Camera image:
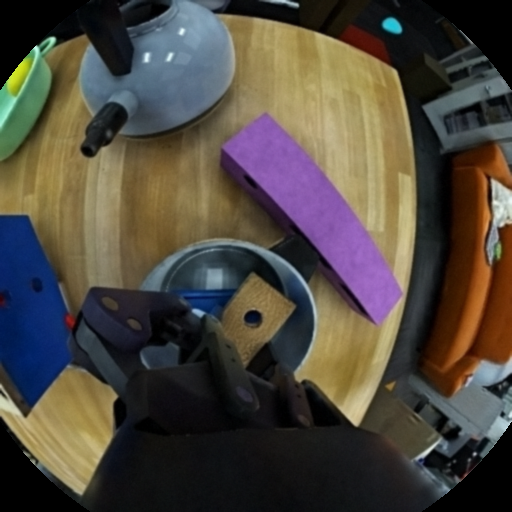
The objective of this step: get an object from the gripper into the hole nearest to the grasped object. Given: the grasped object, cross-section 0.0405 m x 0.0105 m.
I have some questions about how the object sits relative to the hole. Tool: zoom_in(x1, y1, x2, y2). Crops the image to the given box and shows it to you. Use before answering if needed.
zoom_in(170, 220, 330, 380)
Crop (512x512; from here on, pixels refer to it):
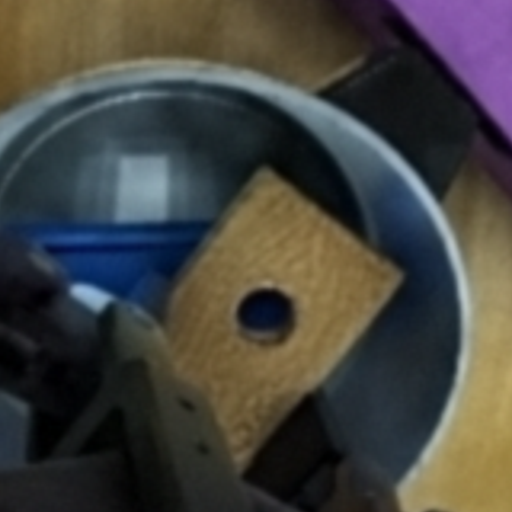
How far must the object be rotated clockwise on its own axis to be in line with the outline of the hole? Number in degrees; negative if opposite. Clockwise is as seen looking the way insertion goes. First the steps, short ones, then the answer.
Across its leading end, its midline runs from [265, 164] to [402, 269]
Matched to the hole, that would run from [267, 166] to [397, 265]
So it's rolled about 10° anticlockwise
Final answer: 10
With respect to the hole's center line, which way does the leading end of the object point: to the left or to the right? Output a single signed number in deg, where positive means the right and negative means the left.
-7
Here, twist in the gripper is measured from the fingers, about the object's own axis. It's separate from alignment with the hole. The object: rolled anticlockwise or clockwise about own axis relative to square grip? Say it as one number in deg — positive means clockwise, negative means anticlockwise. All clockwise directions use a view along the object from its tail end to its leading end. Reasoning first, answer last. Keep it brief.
Across its leading end, its midline runs from [265, 164] to [402, 269]
Square in the fingers, that would run from [265, 164] to [401, 268]
So it's rolled about 1° anticlockwise
Final answer: -1
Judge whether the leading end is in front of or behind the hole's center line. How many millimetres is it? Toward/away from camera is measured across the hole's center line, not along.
Can't tell exactly from this view: somewhere between 9.0 mm in front and 5.0 mm behind. A closer look or another angle would help.
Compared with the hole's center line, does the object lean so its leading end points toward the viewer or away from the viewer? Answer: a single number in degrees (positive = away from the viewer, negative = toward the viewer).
1
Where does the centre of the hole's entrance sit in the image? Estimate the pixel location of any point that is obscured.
[454, 91]
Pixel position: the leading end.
[335, 218]
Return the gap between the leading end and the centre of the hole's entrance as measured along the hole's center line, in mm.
40.9 mm
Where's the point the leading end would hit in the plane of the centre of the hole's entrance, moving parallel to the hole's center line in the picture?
[458, 89]
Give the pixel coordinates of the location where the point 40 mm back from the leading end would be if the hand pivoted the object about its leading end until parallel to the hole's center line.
[213, 340]
